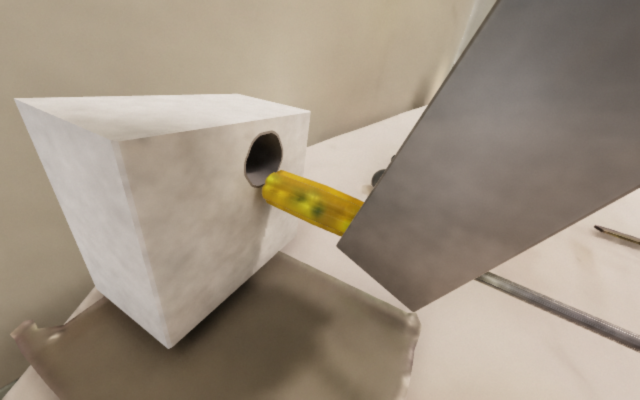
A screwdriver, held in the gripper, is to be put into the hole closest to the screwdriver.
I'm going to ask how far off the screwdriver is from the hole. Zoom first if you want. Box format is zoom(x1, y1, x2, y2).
zoom(220, 90, 400, 270)
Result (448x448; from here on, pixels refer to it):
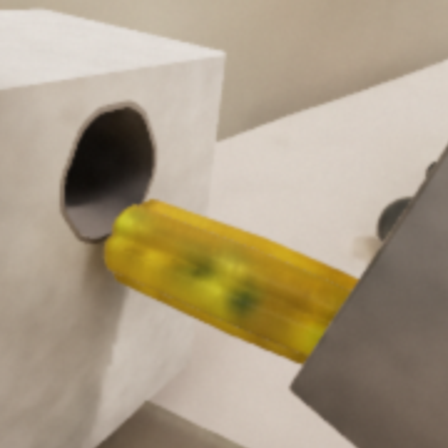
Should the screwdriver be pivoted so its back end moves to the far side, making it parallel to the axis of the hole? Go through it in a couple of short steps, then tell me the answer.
If it were straight, the screwdriver would be seen about 58° from end-on
It's seen about 50° from end-on
Its back end leans 58 - 50 = 8° to the near side, so its leading end points to the far side
Final answer: yes
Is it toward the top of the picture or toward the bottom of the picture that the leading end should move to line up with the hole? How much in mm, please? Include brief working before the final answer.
Leading end at (129, 239), hole at (113, 177)
Gap along the axis ≈ 2.5 mm
Pushed straight in, it lands at (115, 234)
Its miss has a component of 52.8 px toward the bottom of the picture
Scale that way ≈ 7.44 px/mm
Offset = 52.8 / 7.44 = 7.1 mm
Final answer: 7.1 mm up
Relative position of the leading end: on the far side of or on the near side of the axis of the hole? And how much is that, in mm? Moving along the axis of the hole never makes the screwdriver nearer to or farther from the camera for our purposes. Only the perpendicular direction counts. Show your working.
Leading end at (129, 239), hole at (113, 177)
Gap along the axis ≈ 2.5 mm
Pushed straight in, it lands at (115, 234)
Its miss has a component of 21.5 px to the far side
Scale that way ≈ 4.33 px/mm
Offset = 21.5 / 4.33 = 5.0 mm
Final answer: 5.0 mm to the far side
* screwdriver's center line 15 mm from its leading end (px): (216, 276)
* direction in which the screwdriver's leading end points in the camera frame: [-0.82, -0.34, 0.47]
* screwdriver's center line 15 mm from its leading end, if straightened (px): (223, 276)
